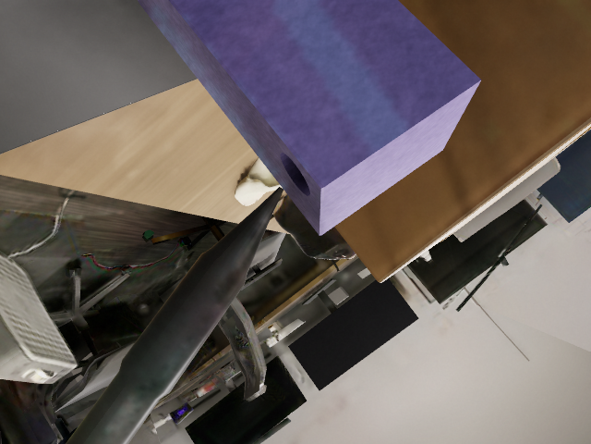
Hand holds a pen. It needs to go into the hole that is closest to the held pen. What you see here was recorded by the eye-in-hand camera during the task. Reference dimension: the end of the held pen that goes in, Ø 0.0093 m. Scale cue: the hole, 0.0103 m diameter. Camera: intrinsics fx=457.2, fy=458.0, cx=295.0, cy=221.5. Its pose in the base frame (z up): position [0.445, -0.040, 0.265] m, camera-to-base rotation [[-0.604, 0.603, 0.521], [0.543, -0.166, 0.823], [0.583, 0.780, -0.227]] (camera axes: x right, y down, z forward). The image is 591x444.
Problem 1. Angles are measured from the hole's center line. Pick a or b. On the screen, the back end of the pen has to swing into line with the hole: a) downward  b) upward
b
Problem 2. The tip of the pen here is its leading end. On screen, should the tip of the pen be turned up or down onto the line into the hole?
down
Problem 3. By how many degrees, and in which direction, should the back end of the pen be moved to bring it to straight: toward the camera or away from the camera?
4°, away from the camera
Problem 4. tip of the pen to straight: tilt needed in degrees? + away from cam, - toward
-4°
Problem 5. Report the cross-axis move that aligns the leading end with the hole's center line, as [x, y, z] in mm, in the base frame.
[-3.9, -4.3, 1.0]
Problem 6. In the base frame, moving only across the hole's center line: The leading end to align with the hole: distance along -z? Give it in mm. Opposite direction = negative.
-1.0
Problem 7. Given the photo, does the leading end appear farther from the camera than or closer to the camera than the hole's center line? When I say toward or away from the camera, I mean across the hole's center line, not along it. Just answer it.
Farther
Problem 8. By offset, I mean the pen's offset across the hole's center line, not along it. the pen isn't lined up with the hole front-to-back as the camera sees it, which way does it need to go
forward, toward the camera
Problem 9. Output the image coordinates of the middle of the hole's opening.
(295, 174)
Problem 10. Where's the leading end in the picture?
(281, 188)
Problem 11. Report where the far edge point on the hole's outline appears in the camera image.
(290, 177)
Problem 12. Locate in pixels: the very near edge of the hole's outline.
(300, 171)
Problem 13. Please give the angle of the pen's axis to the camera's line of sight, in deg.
76 degrees
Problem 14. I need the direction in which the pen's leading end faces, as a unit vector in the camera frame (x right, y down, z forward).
[0.56, -0.80, 0.19]
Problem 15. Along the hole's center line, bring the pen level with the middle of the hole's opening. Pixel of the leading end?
(292, 181)
